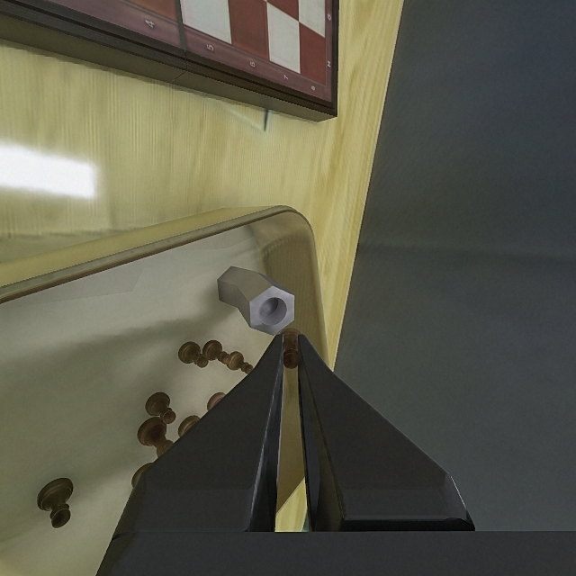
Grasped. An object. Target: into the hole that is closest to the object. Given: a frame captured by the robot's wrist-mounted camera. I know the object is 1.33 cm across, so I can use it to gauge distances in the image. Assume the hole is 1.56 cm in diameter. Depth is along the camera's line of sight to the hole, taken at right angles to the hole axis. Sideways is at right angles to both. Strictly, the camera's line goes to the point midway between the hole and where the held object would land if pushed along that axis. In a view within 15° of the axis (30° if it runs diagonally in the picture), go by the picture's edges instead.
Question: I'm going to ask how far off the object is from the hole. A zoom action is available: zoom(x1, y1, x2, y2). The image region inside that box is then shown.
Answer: zoom(230, 270, 340, 380)
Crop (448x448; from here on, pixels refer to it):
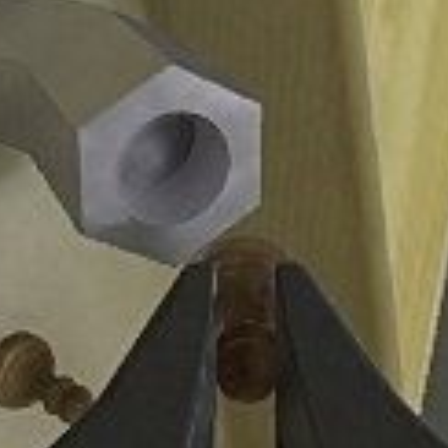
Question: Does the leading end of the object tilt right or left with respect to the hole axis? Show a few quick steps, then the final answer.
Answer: Leading end at (244, 284)
20 mm back along its center line: (244, 385)
If it were straight, that would be at (322, 375)
The difference has a component of 65.2 px left
At about 10.01 px/mm, that's 65.2 / 10.01 = 6.5 mm
Its back end leans asin(6.5 / 20) = 19° that way, so its leading end points right
Final answer: Right
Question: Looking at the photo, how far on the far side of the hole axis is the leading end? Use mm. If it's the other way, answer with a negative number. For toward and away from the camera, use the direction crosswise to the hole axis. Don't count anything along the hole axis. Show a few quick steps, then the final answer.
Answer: Leading end at (244, 284), hole at (173, 169)
Gap along the axis ≈ 16.4 mm
Pushed straight in, it lands at (194, 226)
Its miss has a component of 56.5 px to the far side
Scale that way ≈ 6.64 px/mm
Offset = 56.5 / 6.64 = 8.5 mm
Final answer: 8.5
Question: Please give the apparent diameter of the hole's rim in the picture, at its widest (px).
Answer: 123 px
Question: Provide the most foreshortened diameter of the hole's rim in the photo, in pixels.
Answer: 105 px
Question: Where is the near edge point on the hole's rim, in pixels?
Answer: (137, 128)
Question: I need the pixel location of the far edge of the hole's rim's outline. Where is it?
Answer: (207, 208)
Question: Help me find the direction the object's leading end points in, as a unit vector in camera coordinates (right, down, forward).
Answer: [0.01, -0.33, 0.94]
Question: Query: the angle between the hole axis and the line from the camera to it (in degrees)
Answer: 30°
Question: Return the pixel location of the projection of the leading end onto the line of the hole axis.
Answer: (222, 222)
